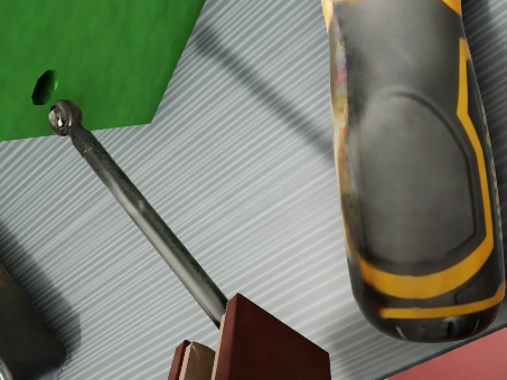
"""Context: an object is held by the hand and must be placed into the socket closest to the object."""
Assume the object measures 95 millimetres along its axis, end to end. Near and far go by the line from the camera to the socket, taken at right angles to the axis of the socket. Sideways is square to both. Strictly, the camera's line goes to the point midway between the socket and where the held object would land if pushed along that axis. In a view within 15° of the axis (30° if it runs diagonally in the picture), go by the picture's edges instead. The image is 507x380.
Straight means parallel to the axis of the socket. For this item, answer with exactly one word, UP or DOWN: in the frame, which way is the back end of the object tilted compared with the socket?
DOWN

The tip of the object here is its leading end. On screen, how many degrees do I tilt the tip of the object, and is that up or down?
10°, down

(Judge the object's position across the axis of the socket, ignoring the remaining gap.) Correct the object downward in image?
No

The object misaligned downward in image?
Yes
